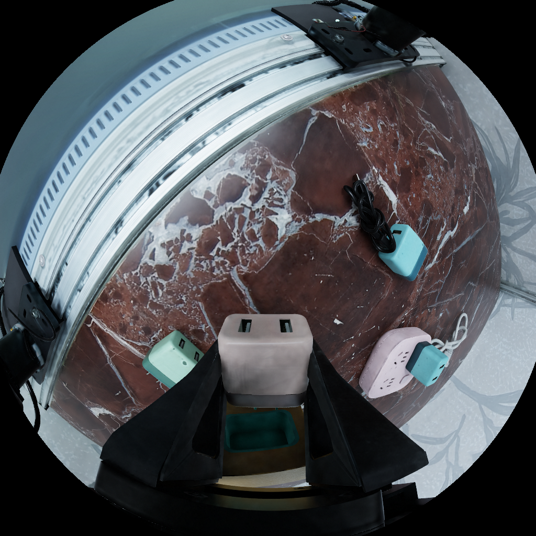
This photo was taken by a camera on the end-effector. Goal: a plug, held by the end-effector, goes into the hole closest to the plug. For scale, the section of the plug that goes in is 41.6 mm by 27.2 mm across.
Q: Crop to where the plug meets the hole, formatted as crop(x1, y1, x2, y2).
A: crop(140, 310, 340, 510)
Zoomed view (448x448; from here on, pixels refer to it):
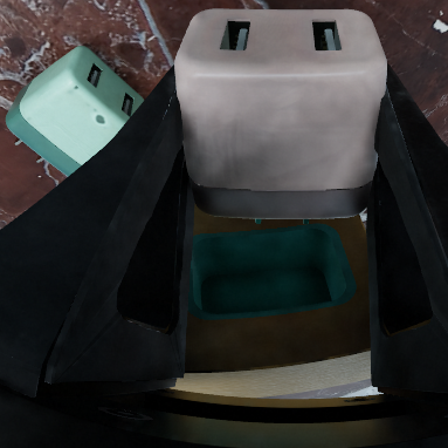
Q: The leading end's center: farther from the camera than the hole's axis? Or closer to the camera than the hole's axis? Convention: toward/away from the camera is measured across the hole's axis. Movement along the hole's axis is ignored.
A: farther
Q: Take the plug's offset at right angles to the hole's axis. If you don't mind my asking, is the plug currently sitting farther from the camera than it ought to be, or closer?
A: farther
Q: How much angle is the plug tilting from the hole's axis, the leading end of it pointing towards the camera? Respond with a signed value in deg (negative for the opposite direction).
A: 0
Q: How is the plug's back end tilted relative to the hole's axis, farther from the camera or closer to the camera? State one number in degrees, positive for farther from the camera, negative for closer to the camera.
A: 0
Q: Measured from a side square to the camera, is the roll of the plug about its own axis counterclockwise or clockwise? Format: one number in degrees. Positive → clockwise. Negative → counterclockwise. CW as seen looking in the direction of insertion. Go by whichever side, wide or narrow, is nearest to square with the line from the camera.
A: 1
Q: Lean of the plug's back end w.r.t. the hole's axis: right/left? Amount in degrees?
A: 1° left
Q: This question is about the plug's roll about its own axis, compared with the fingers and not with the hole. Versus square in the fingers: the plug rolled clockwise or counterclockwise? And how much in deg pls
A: 1° counterclockwise
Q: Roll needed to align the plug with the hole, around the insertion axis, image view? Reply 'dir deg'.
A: ccw 10
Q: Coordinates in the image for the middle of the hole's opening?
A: (266, 270)
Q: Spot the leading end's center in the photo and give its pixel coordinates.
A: (282, 217)
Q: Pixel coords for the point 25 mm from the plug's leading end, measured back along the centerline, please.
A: (281, 159)
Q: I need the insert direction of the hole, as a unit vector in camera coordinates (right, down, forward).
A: [-0.03, 0.97, 0.23]
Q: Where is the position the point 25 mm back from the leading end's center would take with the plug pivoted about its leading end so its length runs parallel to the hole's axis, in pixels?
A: (284, 159)
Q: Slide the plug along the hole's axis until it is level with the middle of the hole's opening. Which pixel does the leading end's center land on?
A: (281, 250)
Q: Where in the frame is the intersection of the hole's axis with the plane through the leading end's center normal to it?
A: (266, 238)
